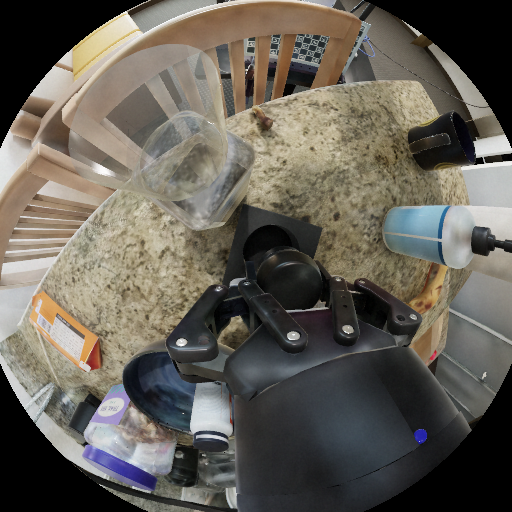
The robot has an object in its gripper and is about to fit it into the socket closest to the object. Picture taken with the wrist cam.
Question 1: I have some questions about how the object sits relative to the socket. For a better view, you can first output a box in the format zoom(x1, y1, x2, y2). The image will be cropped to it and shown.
zoom(200, 190, 340, 330)
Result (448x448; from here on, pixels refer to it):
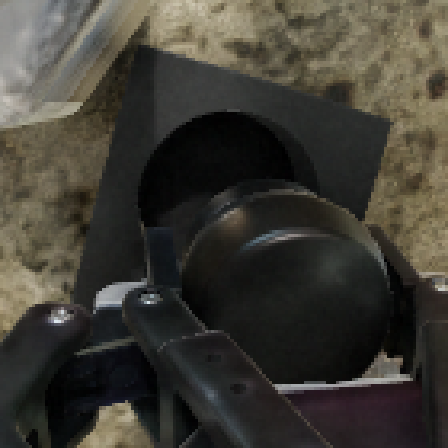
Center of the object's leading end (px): (263, 257)
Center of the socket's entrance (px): (230, 204)
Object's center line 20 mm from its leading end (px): (277, 284)
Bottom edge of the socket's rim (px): (229, 293)
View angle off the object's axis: 23°
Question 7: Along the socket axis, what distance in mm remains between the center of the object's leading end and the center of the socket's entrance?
Hard to tell from nearly end-on: about 0 to 7 mm. A look from the side would help.
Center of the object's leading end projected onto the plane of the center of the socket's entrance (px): (261, 255)
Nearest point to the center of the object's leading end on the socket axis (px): (232, 206)
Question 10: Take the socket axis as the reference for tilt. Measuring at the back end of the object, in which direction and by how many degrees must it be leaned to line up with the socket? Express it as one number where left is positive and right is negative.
-2°
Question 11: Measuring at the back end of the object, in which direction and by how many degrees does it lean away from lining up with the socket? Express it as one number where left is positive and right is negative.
+2°
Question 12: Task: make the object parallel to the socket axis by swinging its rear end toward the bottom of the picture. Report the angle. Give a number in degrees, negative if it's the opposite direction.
-6
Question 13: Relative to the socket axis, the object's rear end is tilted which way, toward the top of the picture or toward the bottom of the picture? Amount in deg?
Down, 6°
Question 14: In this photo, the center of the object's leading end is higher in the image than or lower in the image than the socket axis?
Lower
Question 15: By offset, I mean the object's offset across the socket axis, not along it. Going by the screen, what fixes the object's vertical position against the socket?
Bring it higher
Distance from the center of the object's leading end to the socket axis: 17.8 mm
